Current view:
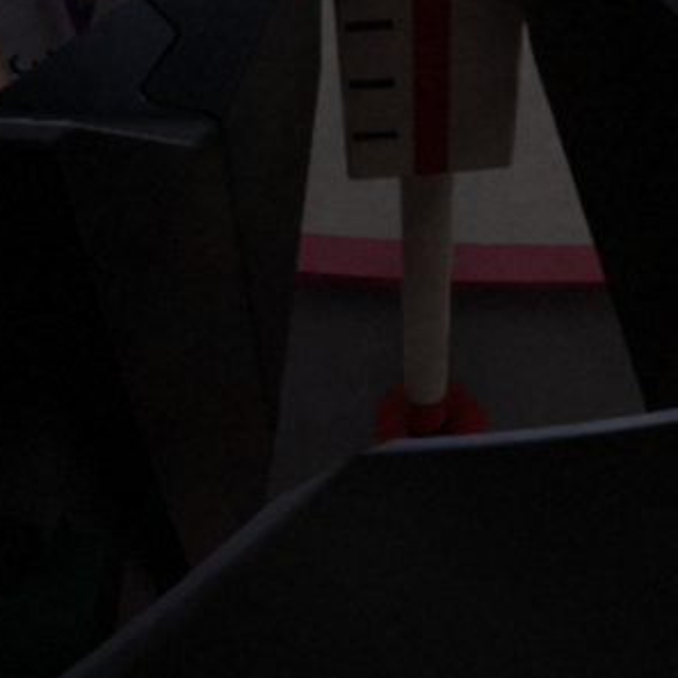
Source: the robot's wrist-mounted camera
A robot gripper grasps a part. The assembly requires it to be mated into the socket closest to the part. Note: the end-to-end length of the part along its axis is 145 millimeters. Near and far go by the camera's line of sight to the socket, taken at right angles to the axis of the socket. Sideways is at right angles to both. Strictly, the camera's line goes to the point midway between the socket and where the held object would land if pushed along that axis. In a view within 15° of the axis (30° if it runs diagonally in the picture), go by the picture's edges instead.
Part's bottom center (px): (425, 425)
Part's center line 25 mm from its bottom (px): (425, 368)
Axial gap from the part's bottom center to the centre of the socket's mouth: 6.8 mm
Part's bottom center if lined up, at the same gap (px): (439, 410)
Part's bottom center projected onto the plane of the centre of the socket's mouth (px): (417, 437)

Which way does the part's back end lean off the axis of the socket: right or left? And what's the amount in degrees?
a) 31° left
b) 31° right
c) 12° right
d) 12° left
d

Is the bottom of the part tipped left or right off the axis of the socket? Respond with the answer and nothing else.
Right

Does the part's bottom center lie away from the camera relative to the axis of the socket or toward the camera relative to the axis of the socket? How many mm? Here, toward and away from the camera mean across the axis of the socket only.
4.3 mm toward

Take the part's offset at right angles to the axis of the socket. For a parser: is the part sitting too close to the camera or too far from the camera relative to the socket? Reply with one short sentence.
It is too close to the camera.

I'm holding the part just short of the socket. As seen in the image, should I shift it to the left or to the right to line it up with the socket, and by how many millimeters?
To the right, 0.8 mm

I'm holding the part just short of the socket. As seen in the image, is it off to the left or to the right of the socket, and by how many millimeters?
To the left, 0.8 mm
